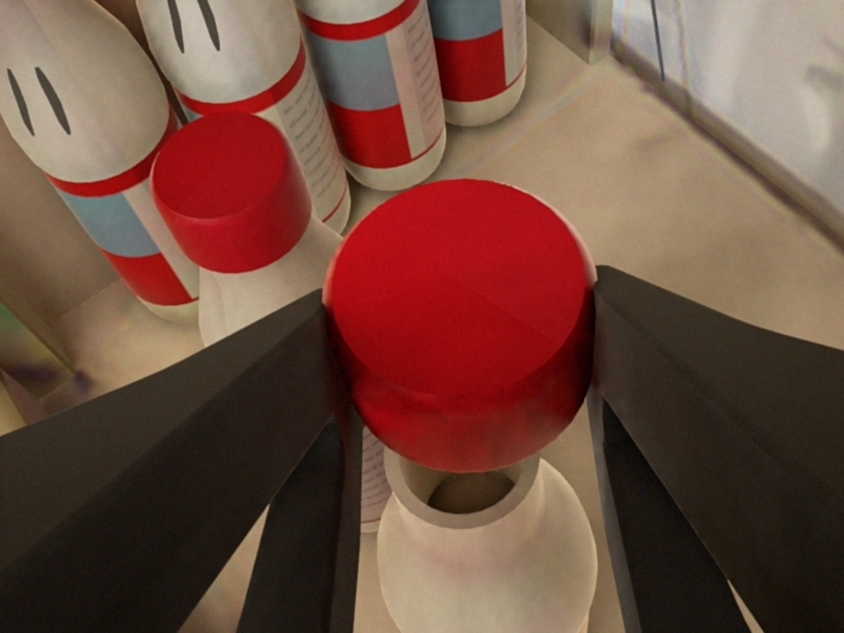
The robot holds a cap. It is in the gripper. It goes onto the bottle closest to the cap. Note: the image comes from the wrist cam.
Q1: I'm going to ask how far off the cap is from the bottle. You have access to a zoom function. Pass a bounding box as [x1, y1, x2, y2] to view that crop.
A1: [230, 163, 700, 633]
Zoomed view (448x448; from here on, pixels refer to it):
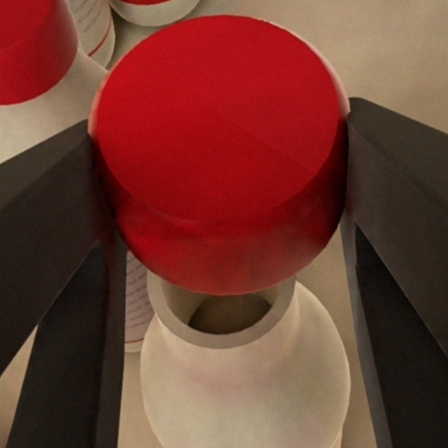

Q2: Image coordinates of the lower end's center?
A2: (226, 182)

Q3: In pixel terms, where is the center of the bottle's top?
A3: (220, 275)

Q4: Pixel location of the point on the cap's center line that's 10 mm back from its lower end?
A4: (219, 135)

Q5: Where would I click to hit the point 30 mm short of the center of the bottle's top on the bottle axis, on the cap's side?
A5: (198, 180)

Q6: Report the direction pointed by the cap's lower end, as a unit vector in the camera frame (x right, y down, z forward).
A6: [0.11, 0.49, 0.87]

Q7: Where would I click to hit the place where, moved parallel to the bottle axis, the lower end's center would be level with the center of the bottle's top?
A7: (246, 294)

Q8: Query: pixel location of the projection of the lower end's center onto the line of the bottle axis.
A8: (193, 159)

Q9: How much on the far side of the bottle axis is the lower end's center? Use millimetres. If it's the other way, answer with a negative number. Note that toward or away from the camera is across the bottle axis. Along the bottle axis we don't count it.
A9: -3.6

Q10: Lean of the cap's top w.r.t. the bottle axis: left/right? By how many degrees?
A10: right, 1°
